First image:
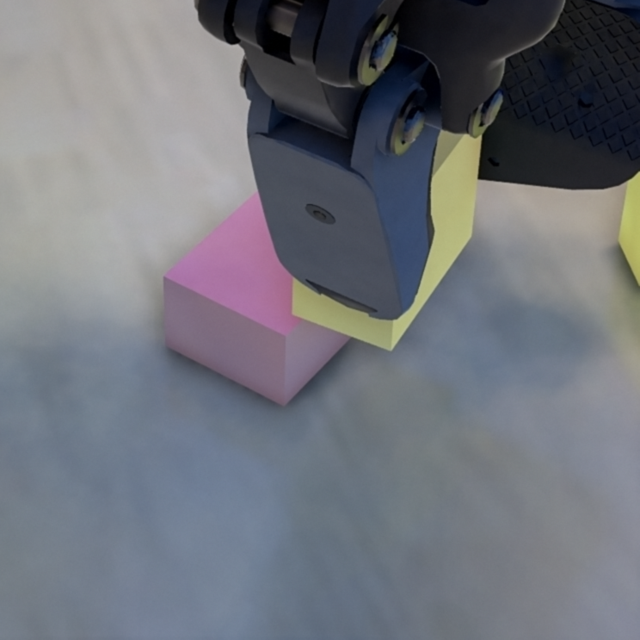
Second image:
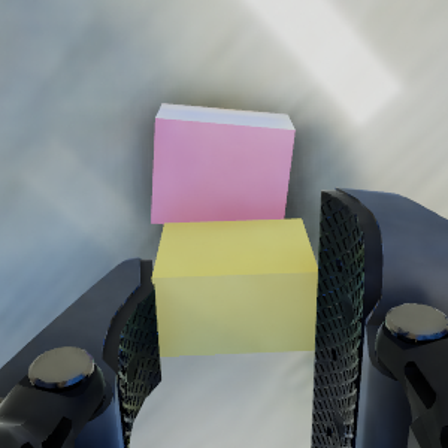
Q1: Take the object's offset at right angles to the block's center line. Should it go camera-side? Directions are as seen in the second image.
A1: Yes.
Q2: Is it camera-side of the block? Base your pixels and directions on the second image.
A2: No.
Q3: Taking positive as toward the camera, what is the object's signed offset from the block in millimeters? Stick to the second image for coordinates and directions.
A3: -18 mm
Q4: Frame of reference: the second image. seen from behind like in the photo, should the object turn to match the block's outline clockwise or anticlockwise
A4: clockwise
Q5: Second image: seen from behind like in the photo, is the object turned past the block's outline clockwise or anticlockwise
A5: anticlockwise
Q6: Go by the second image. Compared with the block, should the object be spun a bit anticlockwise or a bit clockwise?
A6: clockwise
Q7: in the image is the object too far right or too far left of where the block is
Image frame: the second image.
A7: too far right
